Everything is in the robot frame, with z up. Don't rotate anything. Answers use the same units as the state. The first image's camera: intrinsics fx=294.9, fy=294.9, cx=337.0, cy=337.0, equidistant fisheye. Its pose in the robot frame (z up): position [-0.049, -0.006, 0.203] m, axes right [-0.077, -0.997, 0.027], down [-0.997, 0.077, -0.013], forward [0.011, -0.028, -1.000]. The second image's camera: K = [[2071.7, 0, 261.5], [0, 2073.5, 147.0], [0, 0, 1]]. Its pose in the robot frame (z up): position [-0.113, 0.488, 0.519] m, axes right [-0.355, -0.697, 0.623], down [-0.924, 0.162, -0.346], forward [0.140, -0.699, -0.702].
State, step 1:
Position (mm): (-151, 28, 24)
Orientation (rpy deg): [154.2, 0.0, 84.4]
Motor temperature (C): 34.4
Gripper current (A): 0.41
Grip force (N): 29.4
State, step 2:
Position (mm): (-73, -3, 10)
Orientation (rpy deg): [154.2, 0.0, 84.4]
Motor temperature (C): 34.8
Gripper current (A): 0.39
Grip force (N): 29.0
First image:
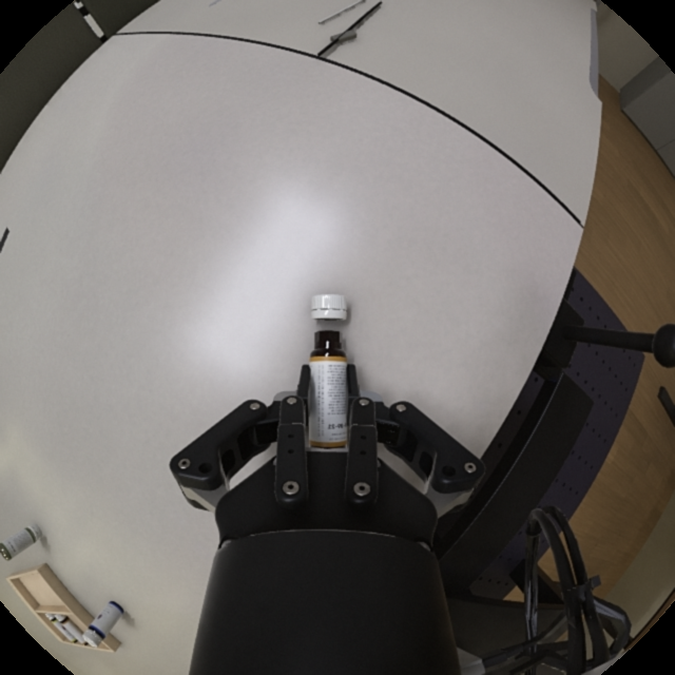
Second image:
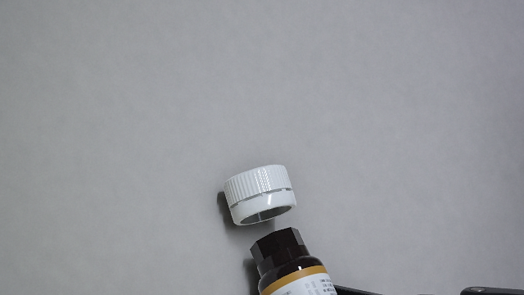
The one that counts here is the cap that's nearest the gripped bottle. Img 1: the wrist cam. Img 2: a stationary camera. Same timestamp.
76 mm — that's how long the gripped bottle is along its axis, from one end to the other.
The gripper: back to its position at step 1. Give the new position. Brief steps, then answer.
Now at (-73, -3, 10)
Move by (-78, 31, 14)
x: -73 - 78 = -151
y: -3 + 31 = 28
z: 10 + 14 = 24
Answer: (-151, 28, 24)
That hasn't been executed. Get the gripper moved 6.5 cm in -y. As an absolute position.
(-73, -68, 10)
